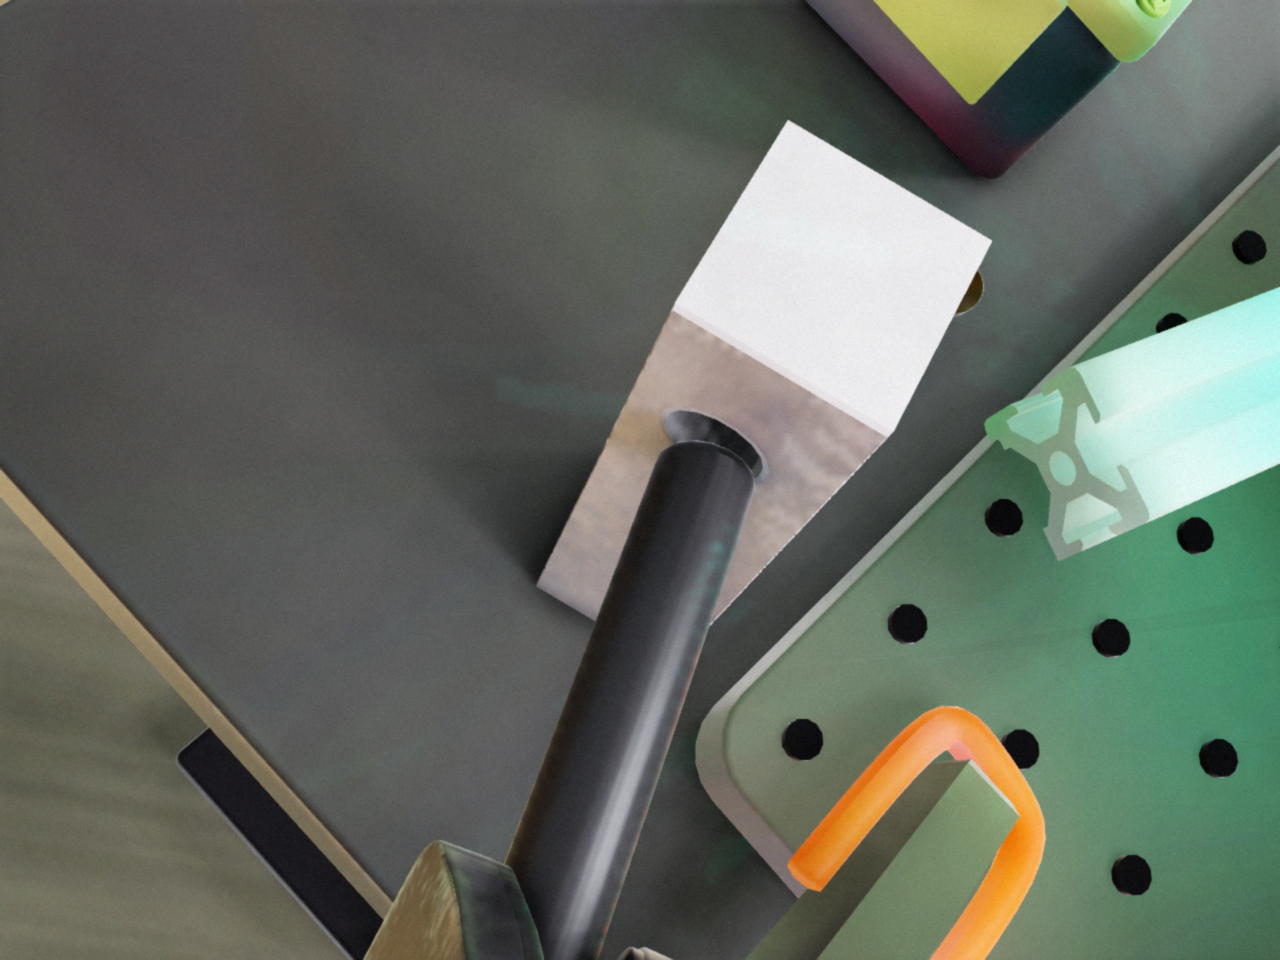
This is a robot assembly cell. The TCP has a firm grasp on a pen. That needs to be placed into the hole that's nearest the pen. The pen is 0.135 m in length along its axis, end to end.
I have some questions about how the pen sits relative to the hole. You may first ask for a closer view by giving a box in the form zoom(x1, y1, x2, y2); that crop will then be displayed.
zoom(360, 330, 840, 810)
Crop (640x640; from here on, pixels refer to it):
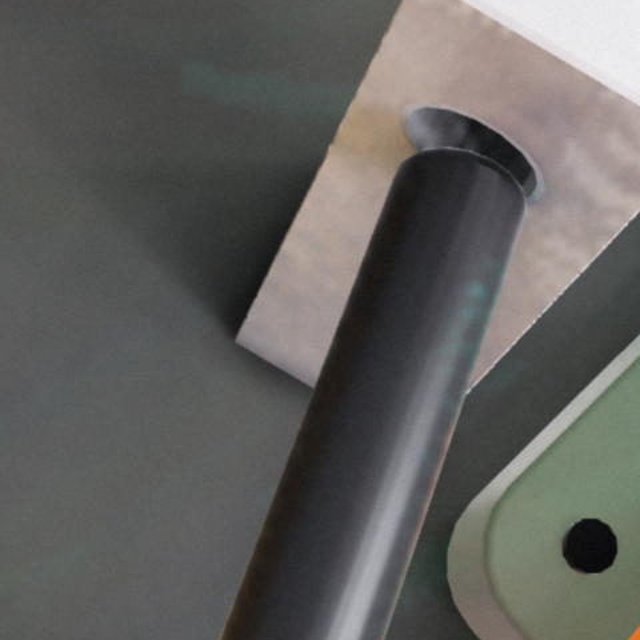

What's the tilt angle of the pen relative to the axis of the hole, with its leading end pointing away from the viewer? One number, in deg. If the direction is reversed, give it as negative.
6

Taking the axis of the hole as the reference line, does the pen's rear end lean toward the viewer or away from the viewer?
toward

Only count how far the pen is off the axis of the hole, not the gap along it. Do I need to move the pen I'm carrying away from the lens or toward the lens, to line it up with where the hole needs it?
I need to move it toward the lens.

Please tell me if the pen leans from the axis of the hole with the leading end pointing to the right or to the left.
left

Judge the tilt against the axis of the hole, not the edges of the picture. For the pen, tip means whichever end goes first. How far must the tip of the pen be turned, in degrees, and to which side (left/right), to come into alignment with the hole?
9 degrees, right

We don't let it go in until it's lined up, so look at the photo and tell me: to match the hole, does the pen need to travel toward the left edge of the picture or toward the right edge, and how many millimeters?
Toward the left edge, 0.6 mm

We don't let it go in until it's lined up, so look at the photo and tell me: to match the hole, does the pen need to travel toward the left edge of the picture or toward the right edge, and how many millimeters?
Toward the left edge, 0.6 mm
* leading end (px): (467, 176)
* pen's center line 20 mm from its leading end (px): (392, 388)
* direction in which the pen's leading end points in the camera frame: [0.31, -0.81, 0.50]
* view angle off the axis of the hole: 64°
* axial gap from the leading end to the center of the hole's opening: 0.9 mm
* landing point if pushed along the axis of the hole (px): (471, 168)
